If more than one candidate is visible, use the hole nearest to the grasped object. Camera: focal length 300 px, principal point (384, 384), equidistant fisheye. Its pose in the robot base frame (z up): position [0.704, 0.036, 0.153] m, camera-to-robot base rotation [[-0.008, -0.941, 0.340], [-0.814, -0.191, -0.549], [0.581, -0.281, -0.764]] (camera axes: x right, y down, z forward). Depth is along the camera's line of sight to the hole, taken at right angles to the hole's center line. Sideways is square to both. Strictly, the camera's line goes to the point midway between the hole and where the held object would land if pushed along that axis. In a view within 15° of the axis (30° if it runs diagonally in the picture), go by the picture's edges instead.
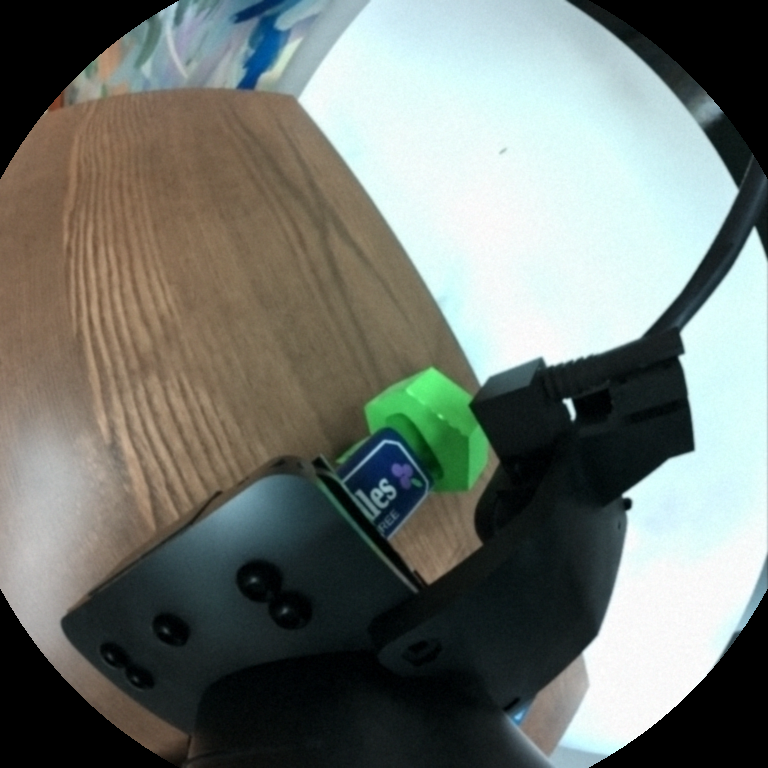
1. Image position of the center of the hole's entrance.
(414, 448)
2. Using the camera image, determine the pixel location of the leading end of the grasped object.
(407, 457)
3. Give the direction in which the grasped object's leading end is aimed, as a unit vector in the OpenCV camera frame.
[0.64, -0.55, 0.54]
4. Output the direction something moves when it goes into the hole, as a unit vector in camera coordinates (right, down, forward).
[0.62, -0.46, 0.64]
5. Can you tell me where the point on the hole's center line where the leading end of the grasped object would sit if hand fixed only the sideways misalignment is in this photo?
(410, 453)
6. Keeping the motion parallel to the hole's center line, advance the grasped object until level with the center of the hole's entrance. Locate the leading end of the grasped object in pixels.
(410, 453)
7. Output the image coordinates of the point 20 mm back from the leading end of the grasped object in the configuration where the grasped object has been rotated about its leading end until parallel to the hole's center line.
(382, 482)
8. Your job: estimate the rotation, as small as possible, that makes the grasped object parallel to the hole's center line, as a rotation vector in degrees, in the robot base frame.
[5, 4, -4]
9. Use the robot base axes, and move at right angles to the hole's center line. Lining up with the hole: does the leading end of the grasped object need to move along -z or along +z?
+z
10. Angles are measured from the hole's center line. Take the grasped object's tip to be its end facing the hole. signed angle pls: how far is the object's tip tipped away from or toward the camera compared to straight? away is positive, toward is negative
-8°
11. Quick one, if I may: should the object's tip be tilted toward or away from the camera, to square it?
Away
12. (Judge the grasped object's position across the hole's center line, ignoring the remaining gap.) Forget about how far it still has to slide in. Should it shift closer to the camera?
Yes
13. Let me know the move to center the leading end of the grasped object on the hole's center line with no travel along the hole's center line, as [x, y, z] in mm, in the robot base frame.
[1.8, 1.5, 4.6]
